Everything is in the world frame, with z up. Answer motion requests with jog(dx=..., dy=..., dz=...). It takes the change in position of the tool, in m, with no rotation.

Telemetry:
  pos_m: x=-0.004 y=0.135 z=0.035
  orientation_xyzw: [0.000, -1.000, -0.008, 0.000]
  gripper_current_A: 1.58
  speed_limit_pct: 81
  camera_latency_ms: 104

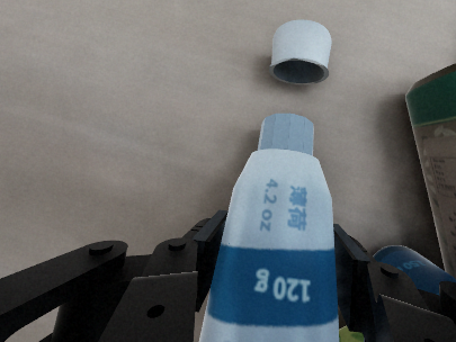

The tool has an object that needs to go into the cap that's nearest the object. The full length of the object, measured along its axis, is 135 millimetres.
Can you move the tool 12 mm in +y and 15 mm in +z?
jog(dx=0.000, dy=0.012, dz=0.015)
